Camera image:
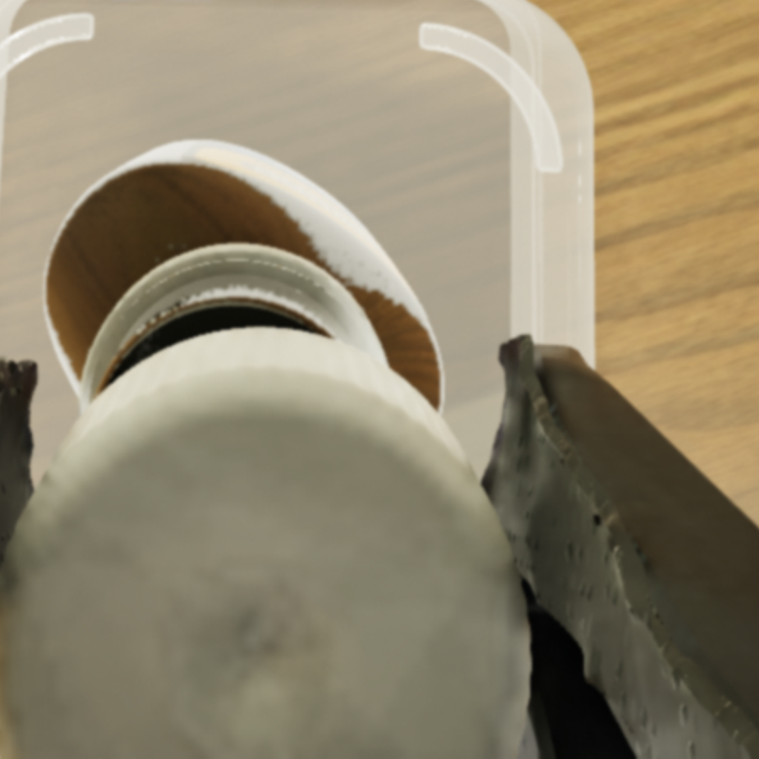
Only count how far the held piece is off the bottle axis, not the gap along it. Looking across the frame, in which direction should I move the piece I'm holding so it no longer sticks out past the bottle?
To the left.

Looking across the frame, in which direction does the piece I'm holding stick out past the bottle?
To the right.

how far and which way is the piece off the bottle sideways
3 mm right

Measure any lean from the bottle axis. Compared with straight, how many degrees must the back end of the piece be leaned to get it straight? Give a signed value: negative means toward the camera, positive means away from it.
+3°

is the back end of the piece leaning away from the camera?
no

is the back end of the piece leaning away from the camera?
no
